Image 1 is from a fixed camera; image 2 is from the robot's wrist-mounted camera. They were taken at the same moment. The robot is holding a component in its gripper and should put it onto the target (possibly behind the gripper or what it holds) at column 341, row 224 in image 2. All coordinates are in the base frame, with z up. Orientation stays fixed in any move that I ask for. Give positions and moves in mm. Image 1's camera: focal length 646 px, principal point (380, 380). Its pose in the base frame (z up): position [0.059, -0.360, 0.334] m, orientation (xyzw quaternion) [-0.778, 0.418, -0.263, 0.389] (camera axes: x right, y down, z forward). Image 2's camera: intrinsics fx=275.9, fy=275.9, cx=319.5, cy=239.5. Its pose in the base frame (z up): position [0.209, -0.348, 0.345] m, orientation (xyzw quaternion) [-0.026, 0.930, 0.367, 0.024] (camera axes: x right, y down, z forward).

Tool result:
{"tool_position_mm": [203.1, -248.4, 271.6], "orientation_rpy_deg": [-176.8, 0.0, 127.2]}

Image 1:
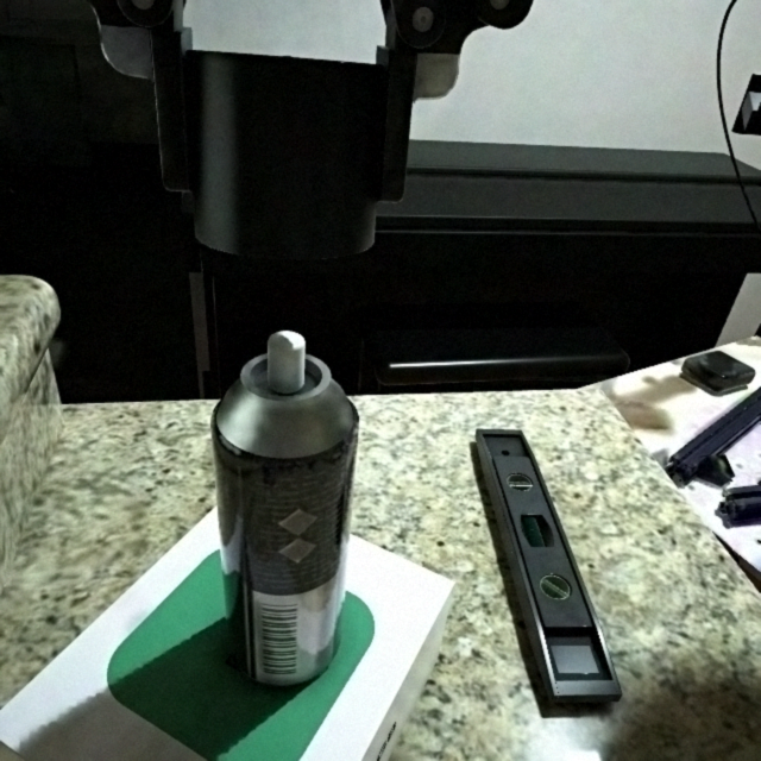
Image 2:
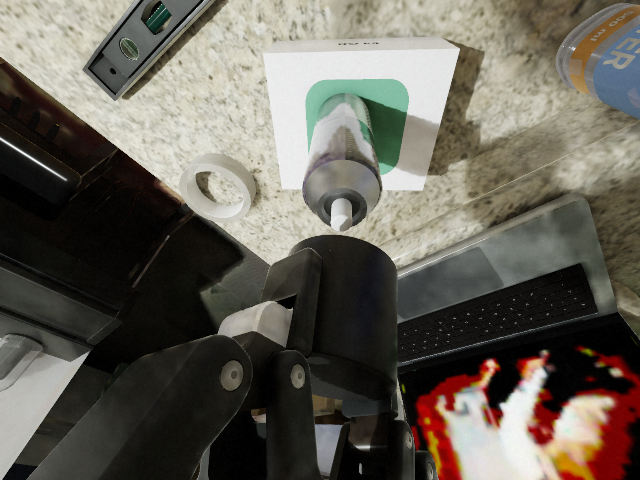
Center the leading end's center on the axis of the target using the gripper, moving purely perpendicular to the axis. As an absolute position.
[202.8, -248.7, 271.6]
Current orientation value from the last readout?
[-176.8, 0.0, 127.2]
